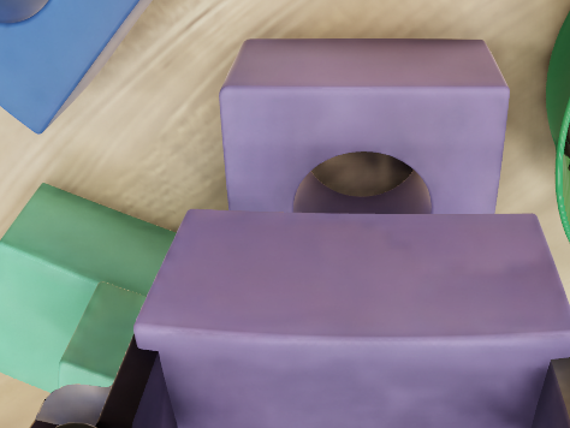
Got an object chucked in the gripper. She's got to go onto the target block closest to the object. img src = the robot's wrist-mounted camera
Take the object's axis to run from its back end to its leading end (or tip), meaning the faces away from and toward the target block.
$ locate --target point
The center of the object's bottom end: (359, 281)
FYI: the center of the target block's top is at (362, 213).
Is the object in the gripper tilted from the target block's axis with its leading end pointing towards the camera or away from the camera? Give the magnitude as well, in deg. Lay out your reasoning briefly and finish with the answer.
If it were straight, the object would be seen about 40° from end-on
It's seen about 40° from end-on
Its back end leans 40 - 40 = 0°
Answer: 0°
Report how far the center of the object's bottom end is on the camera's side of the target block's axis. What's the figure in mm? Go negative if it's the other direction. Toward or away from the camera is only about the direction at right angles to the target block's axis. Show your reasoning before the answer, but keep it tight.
Leading end at (359, 281), target block at (362, 213)
Gap along the axis ≈ 36.0 mm
Pushed straight on, it lands at (359, 197)
Its miss has a component of 16.2 px towards the camera
Scale that way ≈ 2.99 px/mm
Offset = 16.2 / 2.99 = 5.4 mm
Answer: +5.4
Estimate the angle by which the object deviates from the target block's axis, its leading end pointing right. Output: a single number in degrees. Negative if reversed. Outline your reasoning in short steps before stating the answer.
Leading end at (359, 281)
30 mm back along its center line: (356, 379)
If it were straight, that would be at (358, 379)
The difference has a component of 2.3 px left
At about 5.26 px/mm, that's 2.3 / 5.26 = 0.4 mm
Its back end leans asin(0.4 / 30) = 1° that way, so its leading end points right
Answer: +1
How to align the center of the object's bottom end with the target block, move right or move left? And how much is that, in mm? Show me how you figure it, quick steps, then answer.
Leading end at (359, 281), target block at (362, 213)
Gap along the axis ≈ 36.0 mm
Pushed straight on, it lands at (359, 197)
Its miss has a component of 2.9 px left
Scale that way ≈ 3.6 px/mm
Offset = 2.9 / 3.6 = 0.8 mm
Answer: Right, 0.8 mm
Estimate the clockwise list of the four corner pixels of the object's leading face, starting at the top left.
(184, 205), (537, 210), (511, 337), (205, 332)
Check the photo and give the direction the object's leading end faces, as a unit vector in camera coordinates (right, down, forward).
[0.07, -0.38, 0.92]
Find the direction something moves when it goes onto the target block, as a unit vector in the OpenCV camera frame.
[0.06, -0.38, 0.92]
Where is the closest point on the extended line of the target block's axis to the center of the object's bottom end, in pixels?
(363, 298)
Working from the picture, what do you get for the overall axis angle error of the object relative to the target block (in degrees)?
1°
